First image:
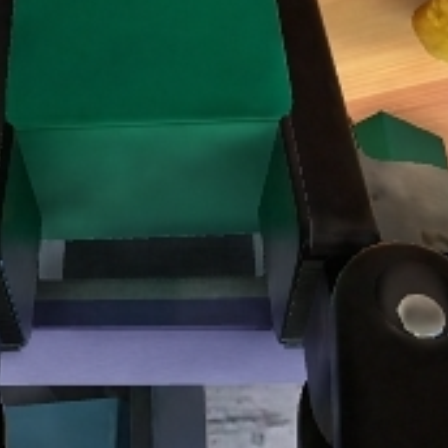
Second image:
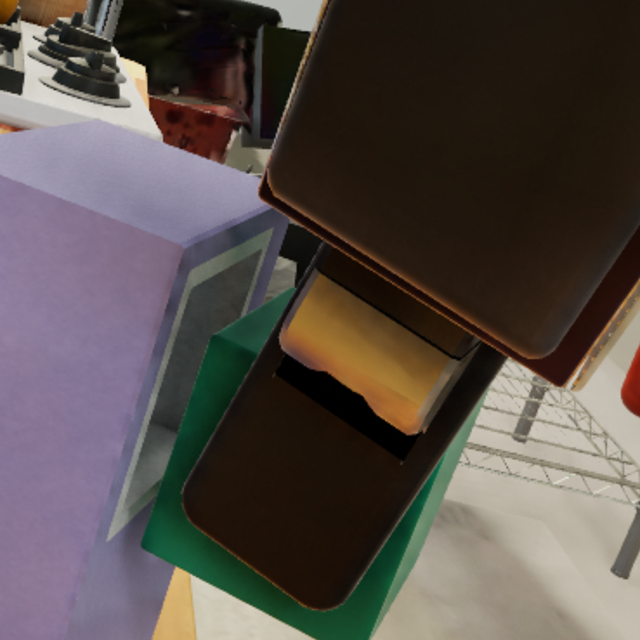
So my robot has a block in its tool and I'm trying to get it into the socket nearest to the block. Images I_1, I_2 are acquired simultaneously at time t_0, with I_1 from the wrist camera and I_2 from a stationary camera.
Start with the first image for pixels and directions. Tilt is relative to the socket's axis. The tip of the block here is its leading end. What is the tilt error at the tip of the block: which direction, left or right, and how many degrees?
Left, 3°
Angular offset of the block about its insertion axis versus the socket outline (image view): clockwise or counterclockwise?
counterclockwise
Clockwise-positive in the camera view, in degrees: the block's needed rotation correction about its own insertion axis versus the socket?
2°
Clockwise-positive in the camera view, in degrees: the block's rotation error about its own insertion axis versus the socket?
-2°
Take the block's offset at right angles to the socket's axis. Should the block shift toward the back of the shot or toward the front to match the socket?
Toward the front
